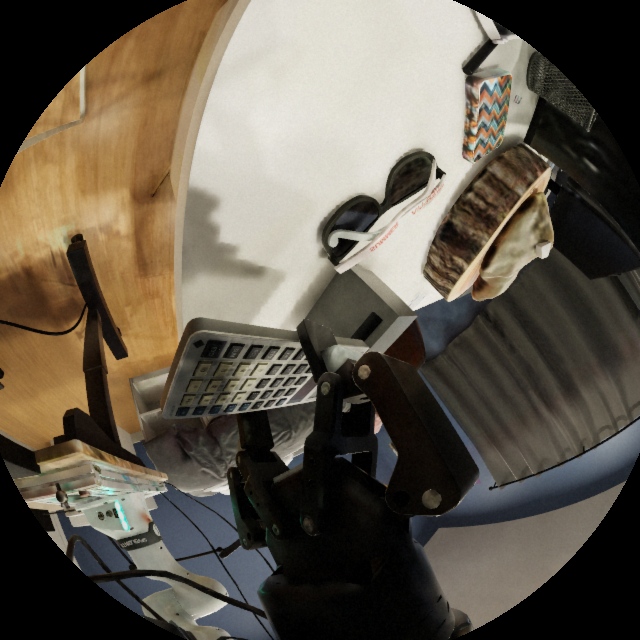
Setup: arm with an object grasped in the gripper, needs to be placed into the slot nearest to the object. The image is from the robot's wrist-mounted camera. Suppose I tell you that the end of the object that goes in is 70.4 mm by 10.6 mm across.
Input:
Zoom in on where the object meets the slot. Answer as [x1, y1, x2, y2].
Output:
[80, 200, 460, 580]
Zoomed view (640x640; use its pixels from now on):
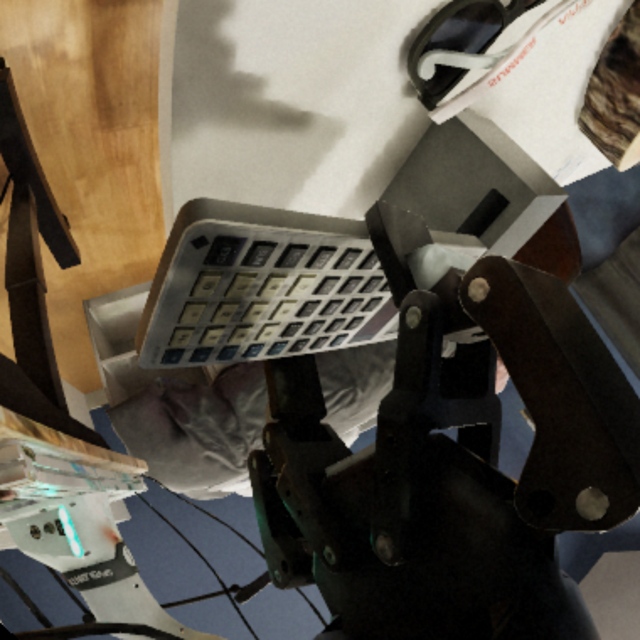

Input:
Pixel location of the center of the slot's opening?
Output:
[462, 240]

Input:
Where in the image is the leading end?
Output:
[434, 290]

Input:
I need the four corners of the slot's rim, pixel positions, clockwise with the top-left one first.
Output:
[494, 185], [510, 202], [433, 288], [420, 272]

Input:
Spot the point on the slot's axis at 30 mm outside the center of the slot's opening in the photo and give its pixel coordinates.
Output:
[431, 246]

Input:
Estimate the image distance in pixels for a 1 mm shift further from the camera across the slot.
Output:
1.5

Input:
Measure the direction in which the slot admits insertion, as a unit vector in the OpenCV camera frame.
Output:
[0.63, -0.03, 0.78]

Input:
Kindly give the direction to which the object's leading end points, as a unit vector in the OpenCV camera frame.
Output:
[0.62, 0.13, 0.77]

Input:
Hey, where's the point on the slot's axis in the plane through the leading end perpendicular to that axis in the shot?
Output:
[424, 248]

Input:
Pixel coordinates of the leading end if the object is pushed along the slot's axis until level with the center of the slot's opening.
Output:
[471, 276]

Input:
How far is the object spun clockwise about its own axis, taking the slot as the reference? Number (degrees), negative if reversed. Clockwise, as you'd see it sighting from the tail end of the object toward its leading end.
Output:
-1

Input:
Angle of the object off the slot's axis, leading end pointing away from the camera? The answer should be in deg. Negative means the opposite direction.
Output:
3

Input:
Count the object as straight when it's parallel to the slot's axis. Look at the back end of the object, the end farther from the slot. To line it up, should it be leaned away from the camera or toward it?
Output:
Away
